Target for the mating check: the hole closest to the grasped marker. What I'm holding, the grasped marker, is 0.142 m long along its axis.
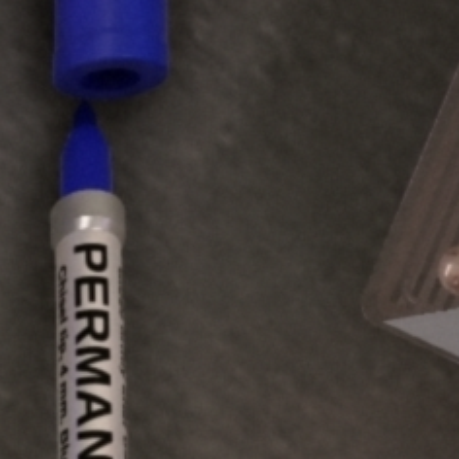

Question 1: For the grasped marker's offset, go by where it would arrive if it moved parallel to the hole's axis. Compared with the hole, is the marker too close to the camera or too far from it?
Too far
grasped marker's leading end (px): (84, 103)
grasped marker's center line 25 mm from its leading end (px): (86, 225)
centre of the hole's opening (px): (110, 80)
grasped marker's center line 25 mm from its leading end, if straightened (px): (83, 253)

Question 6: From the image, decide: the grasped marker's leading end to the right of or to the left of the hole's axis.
left

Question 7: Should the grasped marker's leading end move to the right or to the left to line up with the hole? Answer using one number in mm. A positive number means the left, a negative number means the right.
-4.2
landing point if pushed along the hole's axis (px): (84, 90)
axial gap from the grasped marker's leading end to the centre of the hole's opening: 2.1 mm

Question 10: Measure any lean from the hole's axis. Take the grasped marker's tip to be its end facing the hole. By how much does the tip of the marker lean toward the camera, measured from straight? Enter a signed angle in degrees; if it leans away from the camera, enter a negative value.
-24°

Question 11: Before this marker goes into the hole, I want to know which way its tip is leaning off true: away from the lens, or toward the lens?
Away from the lens
